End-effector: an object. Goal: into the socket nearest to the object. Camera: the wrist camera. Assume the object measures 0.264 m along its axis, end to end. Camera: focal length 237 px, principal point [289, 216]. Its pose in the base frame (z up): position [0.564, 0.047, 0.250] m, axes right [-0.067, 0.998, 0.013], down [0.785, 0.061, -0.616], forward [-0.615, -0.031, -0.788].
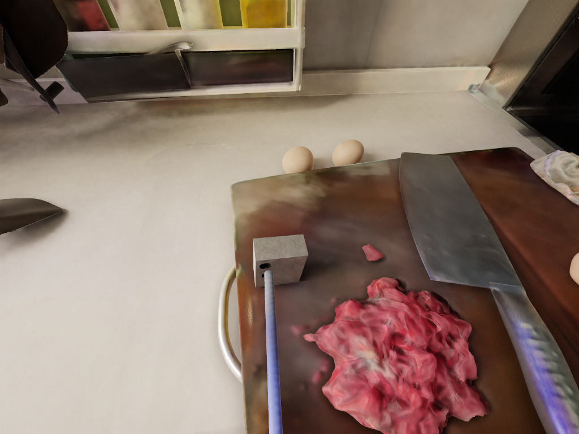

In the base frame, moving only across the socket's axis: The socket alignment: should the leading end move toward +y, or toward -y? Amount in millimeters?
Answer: 2.2 mm -y
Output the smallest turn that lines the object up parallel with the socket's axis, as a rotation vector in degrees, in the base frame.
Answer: [-2, 8, 4]
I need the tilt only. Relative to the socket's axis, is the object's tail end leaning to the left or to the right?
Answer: Left
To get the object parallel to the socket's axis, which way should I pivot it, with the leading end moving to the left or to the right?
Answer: Left
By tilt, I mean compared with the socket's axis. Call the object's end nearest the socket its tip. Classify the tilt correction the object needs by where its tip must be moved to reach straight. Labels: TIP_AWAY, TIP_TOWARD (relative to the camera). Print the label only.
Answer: TIP_TOWARD
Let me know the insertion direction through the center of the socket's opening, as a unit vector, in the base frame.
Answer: [-0.97, -0.24, 0.00]
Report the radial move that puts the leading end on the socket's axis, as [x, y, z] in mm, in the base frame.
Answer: [0.6, -2.2, -1.7]
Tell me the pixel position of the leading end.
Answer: [268, 272]
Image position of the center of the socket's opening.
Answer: [265, 266]
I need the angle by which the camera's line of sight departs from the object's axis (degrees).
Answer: 57.1
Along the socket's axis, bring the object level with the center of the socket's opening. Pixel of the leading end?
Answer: [267, 264]
